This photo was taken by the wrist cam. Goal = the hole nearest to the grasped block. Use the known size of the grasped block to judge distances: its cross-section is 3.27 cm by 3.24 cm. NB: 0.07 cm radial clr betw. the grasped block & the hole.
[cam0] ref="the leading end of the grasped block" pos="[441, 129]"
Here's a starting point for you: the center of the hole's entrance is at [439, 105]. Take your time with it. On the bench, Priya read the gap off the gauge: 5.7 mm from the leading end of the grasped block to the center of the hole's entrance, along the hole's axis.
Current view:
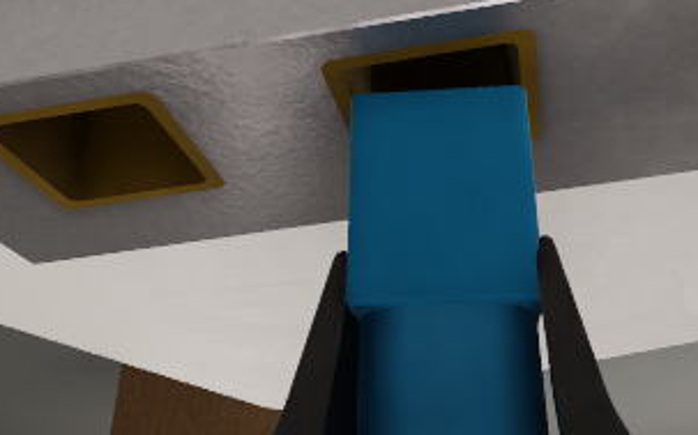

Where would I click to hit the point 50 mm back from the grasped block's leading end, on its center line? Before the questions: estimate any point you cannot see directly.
[451, 397]
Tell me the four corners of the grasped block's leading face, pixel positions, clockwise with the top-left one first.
[349, 93], [526, 83], [519, 159], [372, 166]
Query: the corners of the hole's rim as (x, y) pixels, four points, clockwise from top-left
[339, 70], [517, 41], [525, 134], [375, 157]
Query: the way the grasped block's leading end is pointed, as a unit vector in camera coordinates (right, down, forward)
[-0.01, -0.84, 0.54]
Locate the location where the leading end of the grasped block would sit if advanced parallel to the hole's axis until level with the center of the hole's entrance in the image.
[439, 106]
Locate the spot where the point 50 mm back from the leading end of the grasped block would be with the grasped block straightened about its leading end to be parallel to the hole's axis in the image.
[472, 391]
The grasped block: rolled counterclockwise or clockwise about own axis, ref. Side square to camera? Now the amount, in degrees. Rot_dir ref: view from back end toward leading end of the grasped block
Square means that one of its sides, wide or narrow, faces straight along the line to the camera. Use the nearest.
counterclockwise, 2 deg
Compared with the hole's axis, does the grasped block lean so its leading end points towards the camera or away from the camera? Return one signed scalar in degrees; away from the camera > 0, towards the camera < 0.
-4
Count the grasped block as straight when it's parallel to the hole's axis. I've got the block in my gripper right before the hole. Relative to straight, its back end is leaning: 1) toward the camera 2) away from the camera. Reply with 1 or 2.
2
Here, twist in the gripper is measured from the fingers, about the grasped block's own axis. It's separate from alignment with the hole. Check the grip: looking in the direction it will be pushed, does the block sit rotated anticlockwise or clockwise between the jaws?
It sits rotated clockwise between the jaws.
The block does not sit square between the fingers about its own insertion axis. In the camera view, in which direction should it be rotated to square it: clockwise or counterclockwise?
Counterclockwise
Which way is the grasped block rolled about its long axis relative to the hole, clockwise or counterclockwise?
clockwise
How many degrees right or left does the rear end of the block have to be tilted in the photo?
4° right.
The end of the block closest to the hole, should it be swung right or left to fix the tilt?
It should be swung left.
